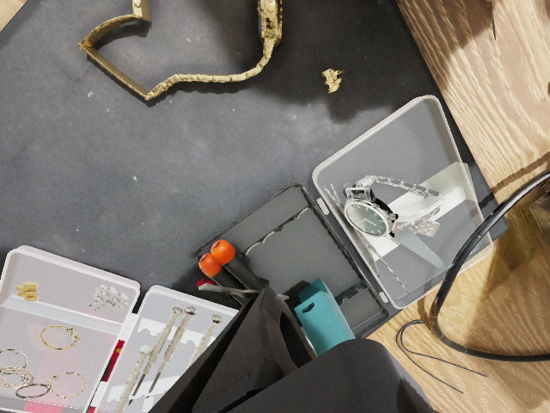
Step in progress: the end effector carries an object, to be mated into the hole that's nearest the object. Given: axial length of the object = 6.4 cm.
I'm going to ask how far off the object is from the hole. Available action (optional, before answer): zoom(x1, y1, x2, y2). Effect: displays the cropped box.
zoom(240, 250, 340, 350)
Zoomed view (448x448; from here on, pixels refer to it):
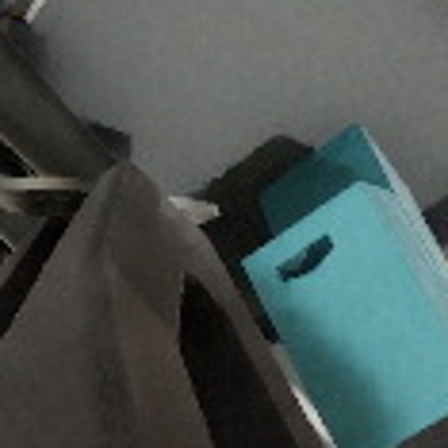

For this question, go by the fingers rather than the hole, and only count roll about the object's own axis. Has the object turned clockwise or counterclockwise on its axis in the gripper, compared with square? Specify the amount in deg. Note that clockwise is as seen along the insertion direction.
clockwise, 11°

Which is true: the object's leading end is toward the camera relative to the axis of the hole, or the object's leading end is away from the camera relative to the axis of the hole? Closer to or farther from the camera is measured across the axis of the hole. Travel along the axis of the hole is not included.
away

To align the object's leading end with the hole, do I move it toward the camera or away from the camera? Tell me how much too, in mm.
toward, 8.2 mm

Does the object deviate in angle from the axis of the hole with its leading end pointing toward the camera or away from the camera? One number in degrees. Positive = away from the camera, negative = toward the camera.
0
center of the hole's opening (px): (306, 261)
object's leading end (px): (196, 221)
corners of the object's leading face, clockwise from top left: (170, 226), (220, 205), (223, 215), (173, 236)
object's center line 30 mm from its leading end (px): (64, 199)
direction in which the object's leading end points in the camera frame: [0.46, 0.34, 0.82]
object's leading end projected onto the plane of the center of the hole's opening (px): (248, 231)
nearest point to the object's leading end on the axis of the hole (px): (257, 253)
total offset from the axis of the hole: 8.6 mm
